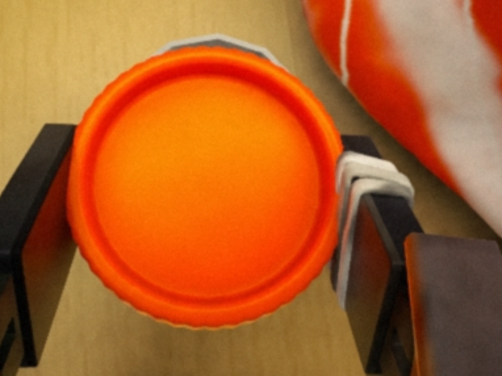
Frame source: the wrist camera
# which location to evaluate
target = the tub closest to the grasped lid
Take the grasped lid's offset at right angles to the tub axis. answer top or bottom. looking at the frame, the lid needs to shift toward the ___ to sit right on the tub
top
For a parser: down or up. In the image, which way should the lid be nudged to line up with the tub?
up
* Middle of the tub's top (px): (212, 124)
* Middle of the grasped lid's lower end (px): (206, 186)
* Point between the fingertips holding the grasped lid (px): (207, 166)
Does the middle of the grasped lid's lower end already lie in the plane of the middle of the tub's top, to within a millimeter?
No
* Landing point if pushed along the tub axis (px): (206, 199)
